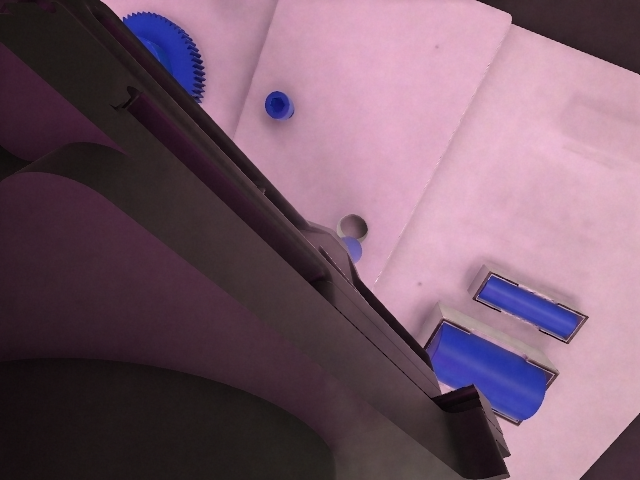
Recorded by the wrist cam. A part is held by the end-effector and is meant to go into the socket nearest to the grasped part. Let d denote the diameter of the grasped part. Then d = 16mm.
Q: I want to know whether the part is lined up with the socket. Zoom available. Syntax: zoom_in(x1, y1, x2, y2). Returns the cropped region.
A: zoom_in(300, 200, 420, 320)
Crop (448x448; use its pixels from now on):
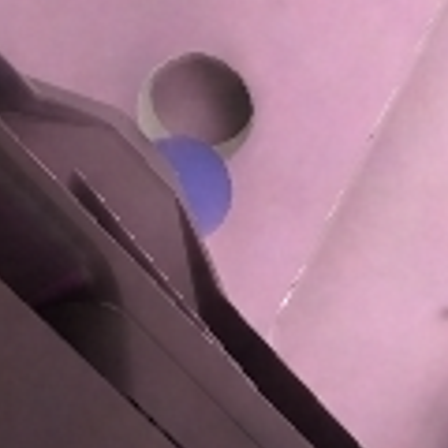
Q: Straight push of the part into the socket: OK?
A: Not yet. Swing the part's back end 10 degrees to the right and 8 degrees toward the bottom of the picture, pivoting on its leading end. Shift the part 1.5 mm to the right and 10.7 mm toward the top of the picture. Then guide it straight in.
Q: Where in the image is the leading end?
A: (179, 189)
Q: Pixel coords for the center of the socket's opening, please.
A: (194, 111)
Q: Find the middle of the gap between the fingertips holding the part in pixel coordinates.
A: (73, 177)
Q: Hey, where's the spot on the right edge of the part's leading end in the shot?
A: (233, 193)
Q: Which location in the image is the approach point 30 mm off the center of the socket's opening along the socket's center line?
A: (170, 159)
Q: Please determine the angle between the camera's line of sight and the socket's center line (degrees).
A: 13
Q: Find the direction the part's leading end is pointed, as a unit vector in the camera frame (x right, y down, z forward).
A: [0.36, -0.07, 0.93]
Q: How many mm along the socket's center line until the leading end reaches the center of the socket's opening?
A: Hard to tell when looking along the axis: roughly 0 to 8 mm. A look from the side would help.
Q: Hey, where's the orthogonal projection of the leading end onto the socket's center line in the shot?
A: (191, 118)
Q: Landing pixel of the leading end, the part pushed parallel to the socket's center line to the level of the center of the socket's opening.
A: (183, 181)
